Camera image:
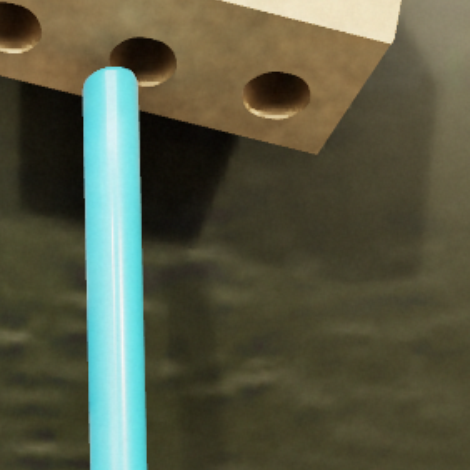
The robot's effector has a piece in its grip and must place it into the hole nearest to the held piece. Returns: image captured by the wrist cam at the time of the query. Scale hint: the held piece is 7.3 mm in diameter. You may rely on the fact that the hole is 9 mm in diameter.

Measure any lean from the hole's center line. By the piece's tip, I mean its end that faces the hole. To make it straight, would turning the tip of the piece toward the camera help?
No

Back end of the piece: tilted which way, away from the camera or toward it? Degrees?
Away from the camera, 3.2°

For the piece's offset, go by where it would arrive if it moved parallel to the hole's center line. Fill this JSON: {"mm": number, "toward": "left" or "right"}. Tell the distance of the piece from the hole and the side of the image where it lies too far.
{"mm": 3.8, "toward": "left"}

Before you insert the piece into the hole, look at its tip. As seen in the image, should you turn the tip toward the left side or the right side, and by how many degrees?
The right side, 12.1 degrees

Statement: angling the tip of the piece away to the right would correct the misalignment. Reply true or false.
true
